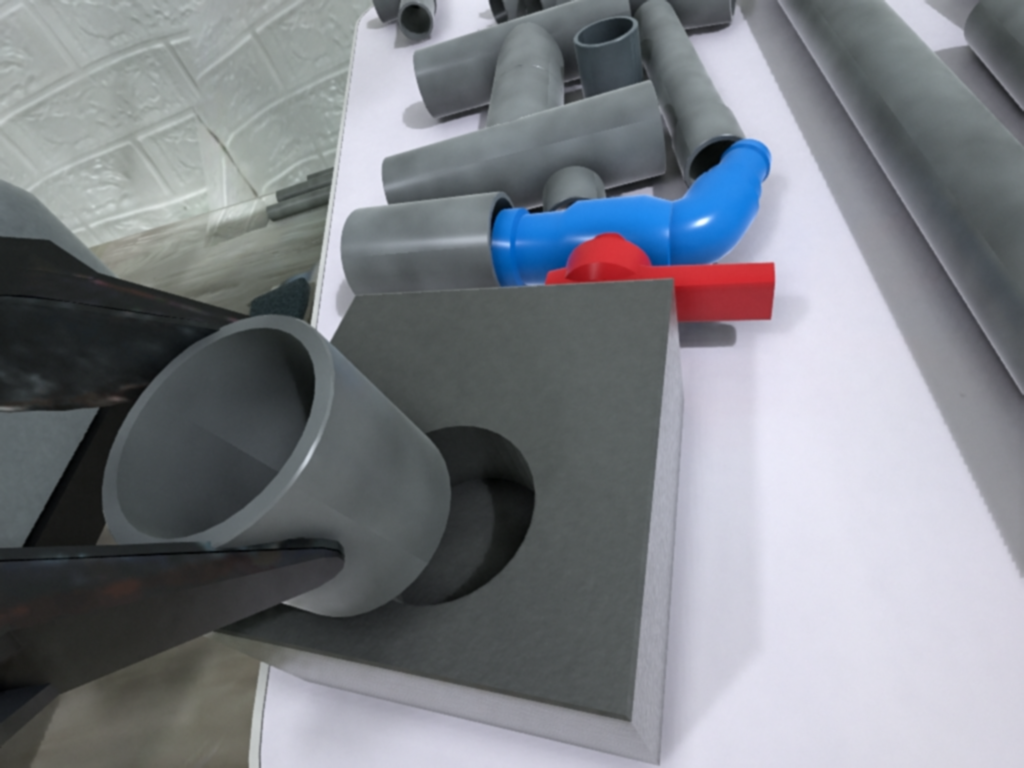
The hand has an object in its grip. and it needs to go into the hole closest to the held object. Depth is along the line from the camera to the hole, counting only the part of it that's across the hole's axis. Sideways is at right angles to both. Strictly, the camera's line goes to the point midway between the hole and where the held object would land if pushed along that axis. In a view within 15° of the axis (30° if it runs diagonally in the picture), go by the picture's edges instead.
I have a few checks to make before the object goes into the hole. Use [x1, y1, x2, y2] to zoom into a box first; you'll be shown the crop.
[70, 188, 650, 768]
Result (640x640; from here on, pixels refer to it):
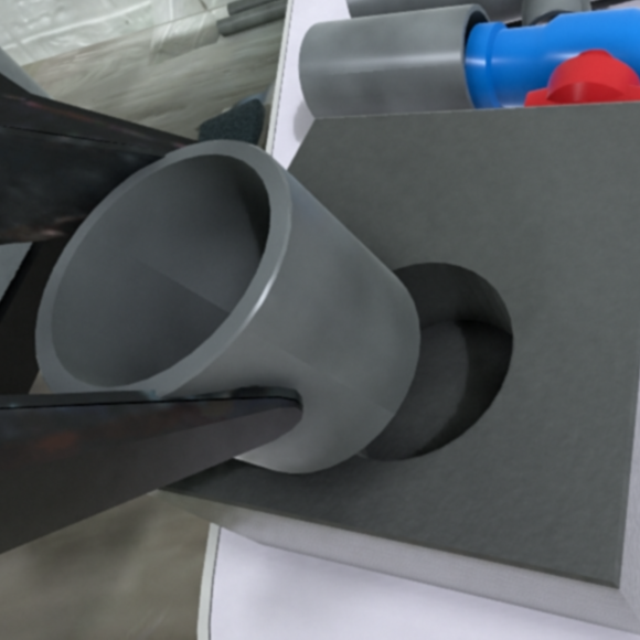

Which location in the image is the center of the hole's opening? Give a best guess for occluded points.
[408, 351]

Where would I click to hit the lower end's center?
[321, 357]

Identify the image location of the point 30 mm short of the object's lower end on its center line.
[178, 271]

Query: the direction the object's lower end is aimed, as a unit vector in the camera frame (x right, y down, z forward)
[0.33, 0.50, 0.80]

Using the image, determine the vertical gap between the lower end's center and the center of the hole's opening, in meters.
0.006 m

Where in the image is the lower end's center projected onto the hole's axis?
[394, 333]

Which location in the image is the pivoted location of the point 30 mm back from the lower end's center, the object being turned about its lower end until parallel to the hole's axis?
[200, 240]

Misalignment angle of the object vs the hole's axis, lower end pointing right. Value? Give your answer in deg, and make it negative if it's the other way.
7

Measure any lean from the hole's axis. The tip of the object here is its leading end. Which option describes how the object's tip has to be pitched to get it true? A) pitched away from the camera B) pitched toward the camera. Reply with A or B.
B

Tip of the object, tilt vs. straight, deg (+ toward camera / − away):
-3°

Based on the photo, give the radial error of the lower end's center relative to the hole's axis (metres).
0.012 m
